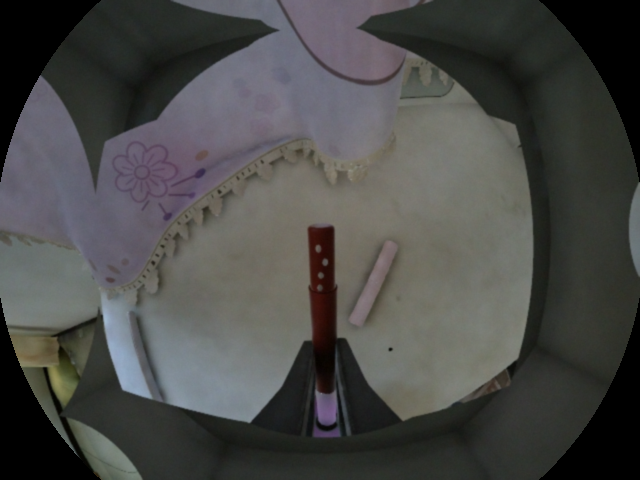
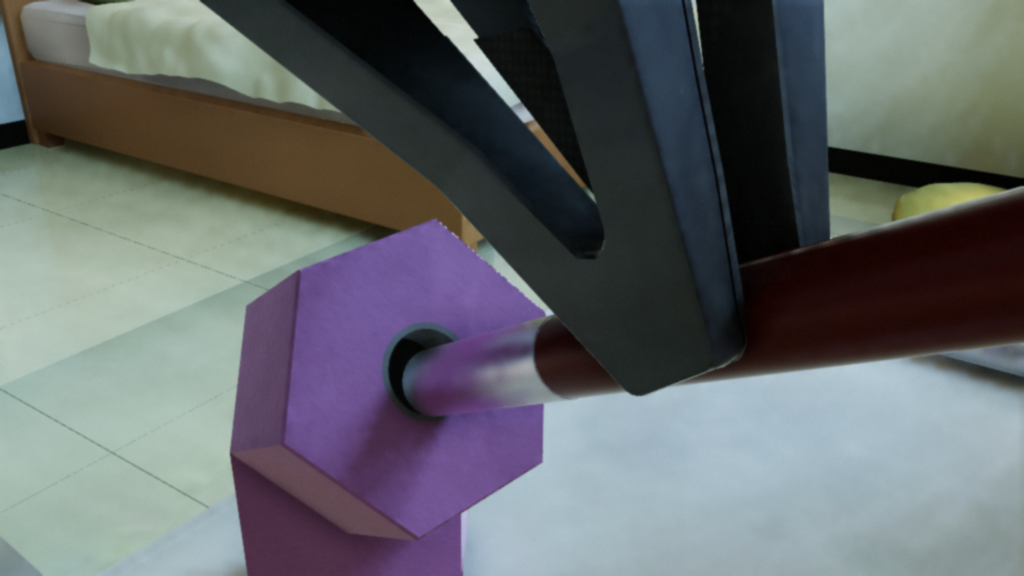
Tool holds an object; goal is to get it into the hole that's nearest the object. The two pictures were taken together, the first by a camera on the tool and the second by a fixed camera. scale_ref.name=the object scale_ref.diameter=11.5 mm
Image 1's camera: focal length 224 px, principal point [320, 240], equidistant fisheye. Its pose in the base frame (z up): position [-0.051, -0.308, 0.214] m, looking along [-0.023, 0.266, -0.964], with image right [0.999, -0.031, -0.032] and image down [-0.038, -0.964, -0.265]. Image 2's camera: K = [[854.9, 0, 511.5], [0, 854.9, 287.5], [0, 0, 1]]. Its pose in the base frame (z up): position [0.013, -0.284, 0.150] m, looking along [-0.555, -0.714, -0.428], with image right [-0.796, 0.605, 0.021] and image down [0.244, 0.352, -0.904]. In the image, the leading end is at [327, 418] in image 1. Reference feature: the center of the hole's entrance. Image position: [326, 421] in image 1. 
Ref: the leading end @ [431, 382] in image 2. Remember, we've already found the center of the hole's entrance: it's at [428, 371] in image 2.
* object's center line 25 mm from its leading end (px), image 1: [326, 400]
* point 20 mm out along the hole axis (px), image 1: [326, 408]
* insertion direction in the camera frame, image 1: [0.04, 0.95, 0.30]
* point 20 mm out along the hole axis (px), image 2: [485, 356]
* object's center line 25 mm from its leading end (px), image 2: [506, 368]
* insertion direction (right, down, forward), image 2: [-0.52, 0.20, 0.83]
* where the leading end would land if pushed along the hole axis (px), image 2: [431, 382]
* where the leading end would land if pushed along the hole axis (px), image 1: [327, 419]
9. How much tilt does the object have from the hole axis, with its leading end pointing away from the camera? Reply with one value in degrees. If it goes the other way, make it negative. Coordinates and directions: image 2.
+0.4
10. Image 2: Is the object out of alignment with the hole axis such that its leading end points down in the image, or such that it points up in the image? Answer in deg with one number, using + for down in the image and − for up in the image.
-1.0
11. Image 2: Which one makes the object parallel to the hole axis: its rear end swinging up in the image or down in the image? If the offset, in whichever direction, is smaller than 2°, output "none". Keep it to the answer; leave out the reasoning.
none
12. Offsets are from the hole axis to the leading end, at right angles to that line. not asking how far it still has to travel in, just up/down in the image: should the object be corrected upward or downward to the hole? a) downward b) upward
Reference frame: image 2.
b
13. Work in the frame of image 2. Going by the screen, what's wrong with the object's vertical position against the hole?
It's low
